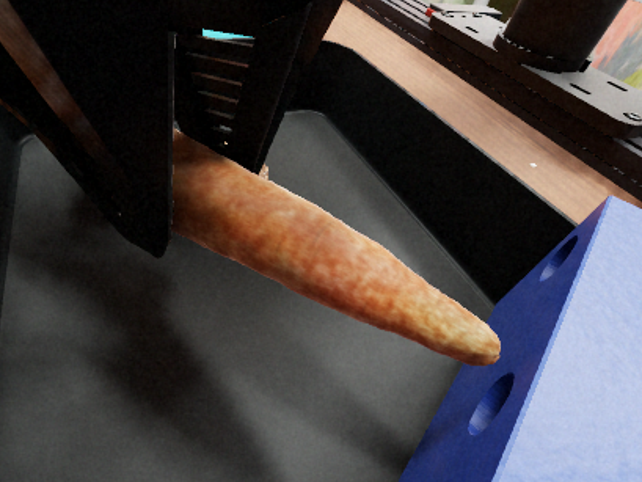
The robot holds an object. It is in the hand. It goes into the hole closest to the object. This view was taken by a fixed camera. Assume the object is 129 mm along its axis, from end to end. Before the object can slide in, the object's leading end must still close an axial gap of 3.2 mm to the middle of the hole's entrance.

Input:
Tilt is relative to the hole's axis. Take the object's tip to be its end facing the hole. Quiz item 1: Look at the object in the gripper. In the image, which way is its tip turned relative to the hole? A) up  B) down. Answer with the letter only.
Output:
A
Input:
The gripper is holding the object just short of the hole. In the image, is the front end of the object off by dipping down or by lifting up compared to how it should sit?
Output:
up
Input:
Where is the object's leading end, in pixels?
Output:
[500, 357]
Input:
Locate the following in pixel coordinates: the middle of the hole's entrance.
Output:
[490, 403]
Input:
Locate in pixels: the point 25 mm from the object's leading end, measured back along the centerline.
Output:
[375, 290]
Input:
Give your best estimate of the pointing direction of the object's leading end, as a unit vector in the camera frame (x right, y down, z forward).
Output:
[0.82, 0.42, -0.38]
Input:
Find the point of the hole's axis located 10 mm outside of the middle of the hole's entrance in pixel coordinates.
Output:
[440, 365]
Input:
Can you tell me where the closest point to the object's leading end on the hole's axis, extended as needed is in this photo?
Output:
[474, 391]
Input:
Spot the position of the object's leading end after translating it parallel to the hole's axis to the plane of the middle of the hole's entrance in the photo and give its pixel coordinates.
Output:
[517, 369]
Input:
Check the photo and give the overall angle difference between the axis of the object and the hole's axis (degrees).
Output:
7.8
